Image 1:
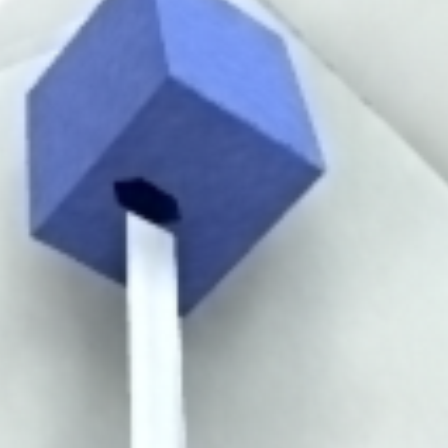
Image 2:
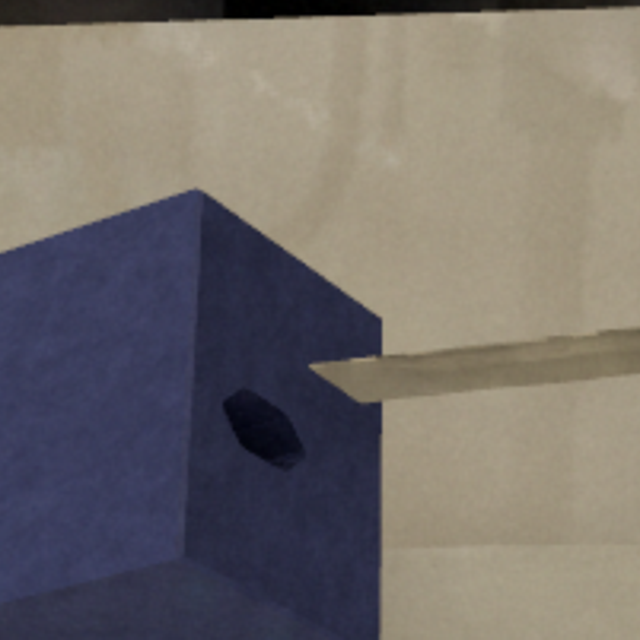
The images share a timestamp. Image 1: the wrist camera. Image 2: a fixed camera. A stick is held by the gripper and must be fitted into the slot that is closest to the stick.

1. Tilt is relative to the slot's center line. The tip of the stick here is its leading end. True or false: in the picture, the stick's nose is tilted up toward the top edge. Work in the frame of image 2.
True
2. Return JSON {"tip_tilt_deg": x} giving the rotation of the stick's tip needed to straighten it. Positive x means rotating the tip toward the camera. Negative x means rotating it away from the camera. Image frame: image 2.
{"tip_tilt_deg": 2}
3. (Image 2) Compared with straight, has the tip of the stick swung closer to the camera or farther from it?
farther
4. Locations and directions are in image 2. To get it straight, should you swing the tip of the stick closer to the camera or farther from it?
closer
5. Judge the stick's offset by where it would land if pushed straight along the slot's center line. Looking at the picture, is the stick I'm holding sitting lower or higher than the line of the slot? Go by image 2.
higher
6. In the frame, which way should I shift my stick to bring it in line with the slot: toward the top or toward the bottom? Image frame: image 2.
bottom
